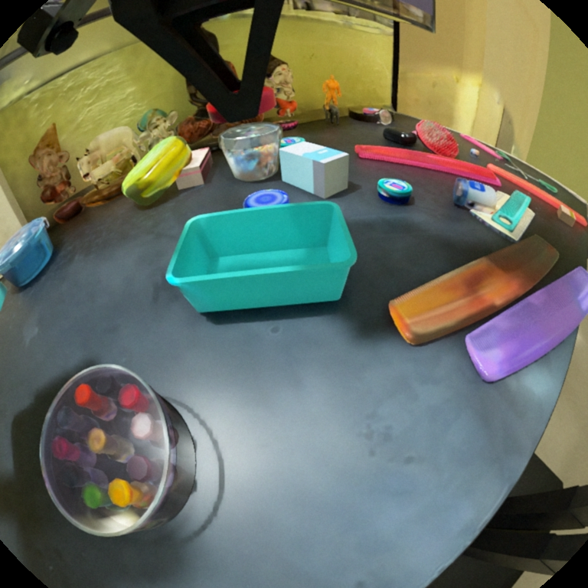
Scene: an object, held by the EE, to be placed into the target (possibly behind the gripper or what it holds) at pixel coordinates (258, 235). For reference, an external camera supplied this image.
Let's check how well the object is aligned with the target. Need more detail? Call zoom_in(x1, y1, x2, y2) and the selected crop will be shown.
zoom_in(70, 0, 380, 310)
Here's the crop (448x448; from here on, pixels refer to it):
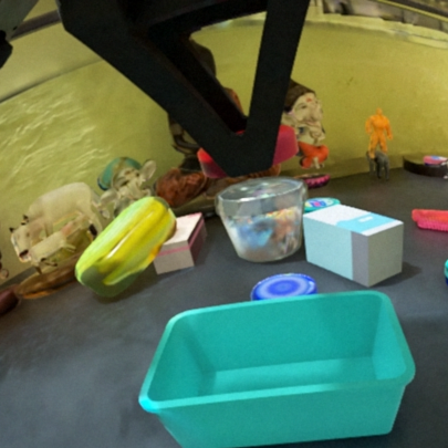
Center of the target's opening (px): x=272, y=339
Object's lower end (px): x=250, y=160
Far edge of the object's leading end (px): x=248, y=151
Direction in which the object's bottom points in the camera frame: [0.14, 0.56, 0.81]
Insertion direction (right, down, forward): [0.07, 0.65, 0.75]
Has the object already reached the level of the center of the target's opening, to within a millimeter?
No
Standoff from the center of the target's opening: 71.0 mm
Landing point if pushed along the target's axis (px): x=276, y=315
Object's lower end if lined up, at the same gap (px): x=242, y=169
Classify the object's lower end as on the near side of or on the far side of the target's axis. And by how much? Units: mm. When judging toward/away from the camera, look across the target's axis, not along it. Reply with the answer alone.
18.5 mm to the far side
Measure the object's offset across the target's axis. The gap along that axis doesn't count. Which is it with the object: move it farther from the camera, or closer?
Move it closer to the camera, 18.5 mm.
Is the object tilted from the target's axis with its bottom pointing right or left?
Right
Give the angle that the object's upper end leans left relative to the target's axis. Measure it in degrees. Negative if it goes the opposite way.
5
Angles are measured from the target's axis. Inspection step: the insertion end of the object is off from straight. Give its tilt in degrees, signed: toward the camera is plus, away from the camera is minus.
-5°
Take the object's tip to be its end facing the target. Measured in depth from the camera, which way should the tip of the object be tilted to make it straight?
Toward the camera
